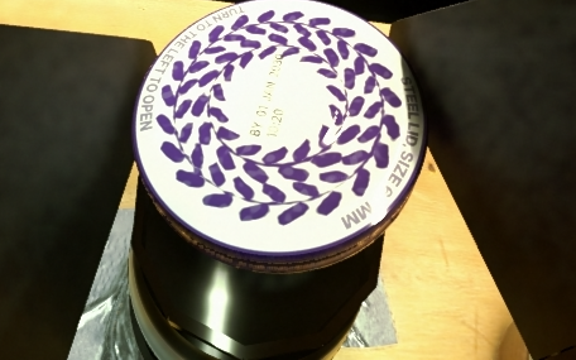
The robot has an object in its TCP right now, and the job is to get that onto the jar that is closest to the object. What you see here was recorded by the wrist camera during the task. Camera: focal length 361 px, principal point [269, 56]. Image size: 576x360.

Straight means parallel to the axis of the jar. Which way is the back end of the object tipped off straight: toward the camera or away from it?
The back end is tipped toward the camera.

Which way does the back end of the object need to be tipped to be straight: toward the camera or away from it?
The back end needs to be tipped away from the camera.

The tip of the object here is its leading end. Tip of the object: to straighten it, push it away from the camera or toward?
Toward

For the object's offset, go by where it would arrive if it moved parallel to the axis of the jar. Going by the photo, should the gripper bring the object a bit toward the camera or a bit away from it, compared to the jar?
A bit toward the camera, 14.9 mm.

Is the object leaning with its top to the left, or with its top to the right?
Top to the left

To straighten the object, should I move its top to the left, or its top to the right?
Top to the right

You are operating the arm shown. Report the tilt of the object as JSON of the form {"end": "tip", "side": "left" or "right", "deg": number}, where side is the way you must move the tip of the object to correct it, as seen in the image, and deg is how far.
{"end": "tip", "side": "left", "deg": 9}
